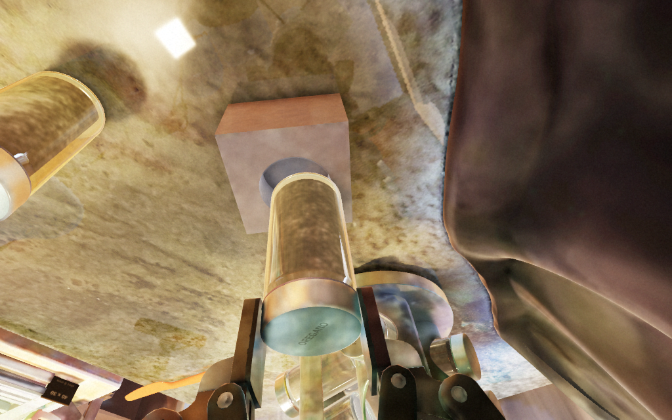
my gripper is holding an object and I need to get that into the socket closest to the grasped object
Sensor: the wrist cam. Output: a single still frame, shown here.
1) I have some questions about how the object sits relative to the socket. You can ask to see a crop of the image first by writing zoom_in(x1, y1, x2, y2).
zoom_in(170, 90, 430, 350)
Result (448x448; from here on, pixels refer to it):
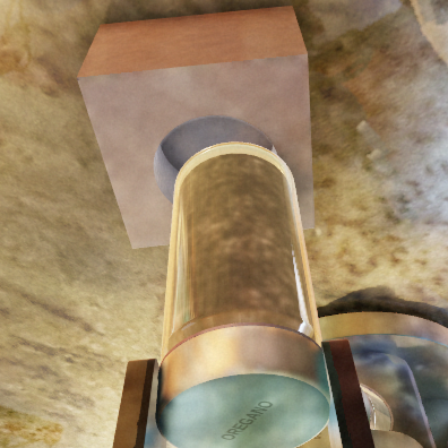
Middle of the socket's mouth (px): (217, 170)
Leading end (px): (235, 187)
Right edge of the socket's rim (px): (279, 169)
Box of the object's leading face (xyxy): [176, 139, 292, 228]
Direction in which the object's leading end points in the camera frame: [-0.10, -0.66, 0.75]
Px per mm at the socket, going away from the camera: 2.2
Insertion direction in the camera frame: [-0.10, -0.62, 0.78]
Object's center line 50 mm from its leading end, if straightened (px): (239, 285)
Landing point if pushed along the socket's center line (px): (234, 180)
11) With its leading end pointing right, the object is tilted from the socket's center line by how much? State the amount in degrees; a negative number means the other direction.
0
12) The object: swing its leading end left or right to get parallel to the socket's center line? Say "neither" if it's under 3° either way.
neither
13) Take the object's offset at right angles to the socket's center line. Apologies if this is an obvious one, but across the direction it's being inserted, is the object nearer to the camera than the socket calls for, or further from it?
further
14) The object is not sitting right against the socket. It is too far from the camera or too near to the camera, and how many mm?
Too far from the camera, by 5 mm.
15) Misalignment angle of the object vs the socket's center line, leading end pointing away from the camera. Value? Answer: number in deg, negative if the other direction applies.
-3
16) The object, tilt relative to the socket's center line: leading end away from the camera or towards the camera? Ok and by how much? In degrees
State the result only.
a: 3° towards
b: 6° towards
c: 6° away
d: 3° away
a
